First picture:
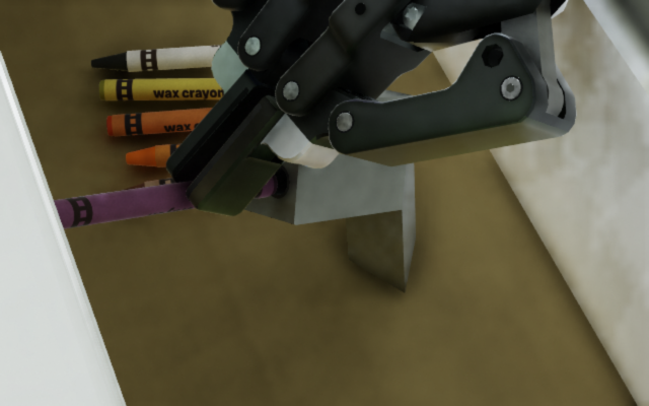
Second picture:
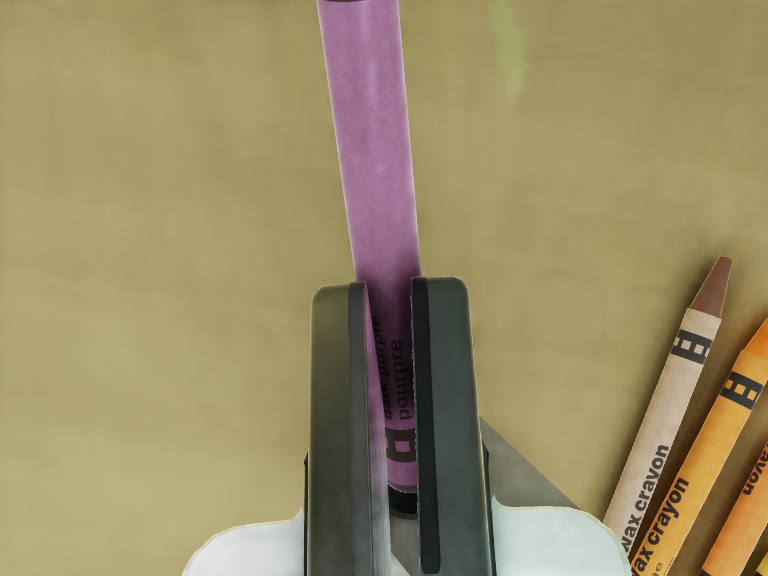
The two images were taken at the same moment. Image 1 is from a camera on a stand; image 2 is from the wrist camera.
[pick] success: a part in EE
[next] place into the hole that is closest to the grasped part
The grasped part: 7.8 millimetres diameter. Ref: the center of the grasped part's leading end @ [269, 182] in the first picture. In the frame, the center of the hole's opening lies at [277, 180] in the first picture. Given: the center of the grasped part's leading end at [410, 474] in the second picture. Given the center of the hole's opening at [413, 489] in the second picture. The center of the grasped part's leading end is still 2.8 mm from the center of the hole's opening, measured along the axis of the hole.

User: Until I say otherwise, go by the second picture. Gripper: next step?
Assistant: It's lined up and straight, so guide it straight in.
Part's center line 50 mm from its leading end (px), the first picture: [136, 203]
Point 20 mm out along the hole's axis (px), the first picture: [226, 186]
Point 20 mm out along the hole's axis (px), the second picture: [404, 387]
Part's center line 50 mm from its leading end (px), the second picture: [375, 156]
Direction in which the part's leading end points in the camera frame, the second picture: [0.10, 0.81, 0.58]
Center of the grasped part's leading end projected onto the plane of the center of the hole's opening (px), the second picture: [412, 487]
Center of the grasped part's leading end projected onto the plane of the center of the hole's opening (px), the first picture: [276, 182]
